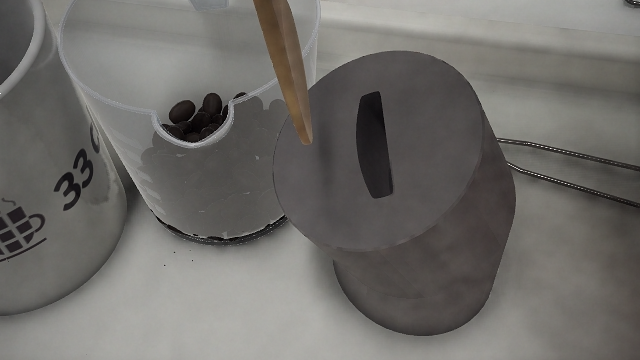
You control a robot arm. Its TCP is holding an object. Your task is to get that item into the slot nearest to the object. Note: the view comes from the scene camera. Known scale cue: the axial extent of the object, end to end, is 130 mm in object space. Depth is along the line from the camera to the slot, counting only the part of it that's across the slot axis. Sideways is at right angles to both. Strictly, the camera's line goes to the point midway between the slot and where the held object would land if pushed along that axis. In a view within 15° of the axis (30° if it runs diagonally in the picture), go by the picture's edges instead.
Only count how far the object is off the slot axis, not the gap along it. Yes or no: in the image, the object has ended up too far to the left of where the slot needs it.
Yes
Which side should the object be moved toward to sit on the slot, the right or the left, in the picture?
right
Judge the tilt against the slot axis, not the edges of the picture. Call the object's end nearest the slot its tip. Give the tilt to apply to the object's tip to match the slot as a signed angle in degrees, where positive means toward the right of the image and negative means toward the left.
+11°
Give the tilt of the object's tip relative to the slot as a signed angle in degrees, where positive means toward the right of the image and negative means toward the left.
-11°
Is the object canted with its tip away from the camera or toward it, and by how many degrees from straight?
Tip away from the camera, 12°
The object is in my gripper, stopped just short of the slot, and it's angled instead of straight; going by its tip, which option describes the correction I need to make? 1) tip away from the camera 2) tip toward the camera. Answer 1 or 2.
2
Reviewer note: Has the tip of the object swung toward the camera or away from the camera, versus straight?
The tip has swung 12° away from the camera.
